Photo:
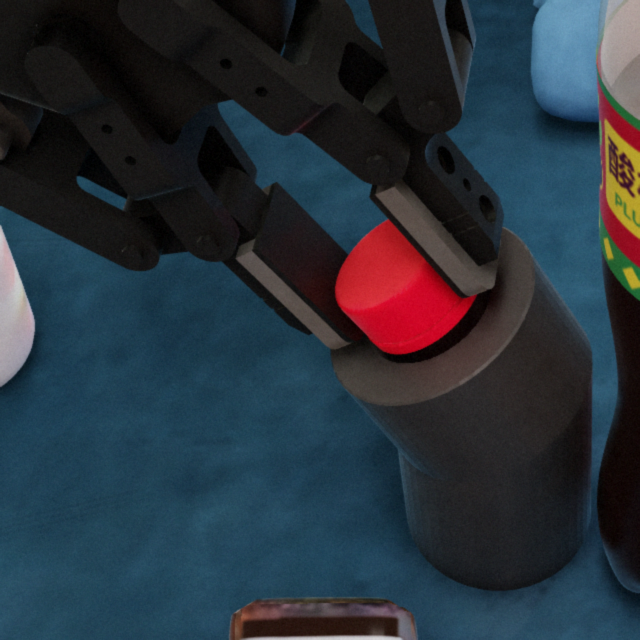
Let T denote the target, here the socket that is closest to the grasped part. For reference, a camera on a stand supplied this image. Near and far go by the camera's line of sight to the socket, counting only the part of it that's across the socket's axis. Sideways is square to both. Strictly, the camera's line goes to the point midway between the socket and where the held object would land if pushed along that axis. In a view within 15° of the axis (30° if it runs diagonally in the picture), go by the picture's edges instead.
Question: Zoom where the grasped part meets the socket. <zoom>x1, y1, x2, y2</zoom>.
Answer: <zoom>310, 180, 520, 390</zoom>
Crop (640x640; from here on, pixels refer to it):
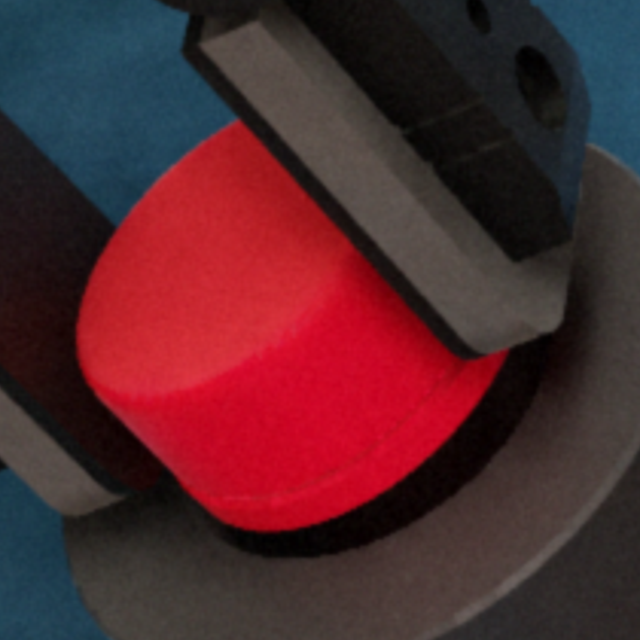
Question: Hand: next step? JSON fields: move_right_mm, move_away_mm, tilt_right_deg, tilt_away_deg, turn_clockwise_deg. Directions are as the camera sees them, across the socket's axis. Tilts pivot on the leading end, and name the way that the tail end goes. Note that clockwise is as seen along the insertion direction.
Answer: {"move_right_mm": -0.7, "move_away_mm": 1.4, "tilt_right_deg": 4, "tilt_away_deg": -6, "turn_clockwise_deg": 0}
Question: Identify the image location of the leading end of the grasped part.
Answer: (355, 371)
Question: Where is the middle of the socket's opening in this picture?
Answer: (360, 392)
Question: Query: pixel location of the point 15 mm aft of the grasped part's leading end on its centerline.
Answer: (241, 250)
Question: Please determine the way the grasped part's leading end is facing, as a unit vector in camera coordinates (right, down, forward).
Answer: [0.61, 0.60, 0.52]
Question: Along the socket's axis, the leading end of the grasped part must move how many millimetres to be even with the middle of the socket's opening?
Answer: 3.2 mm
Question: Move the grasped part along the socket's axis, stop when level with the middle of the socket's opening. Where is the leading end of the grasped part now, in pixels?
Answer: (374, 396)
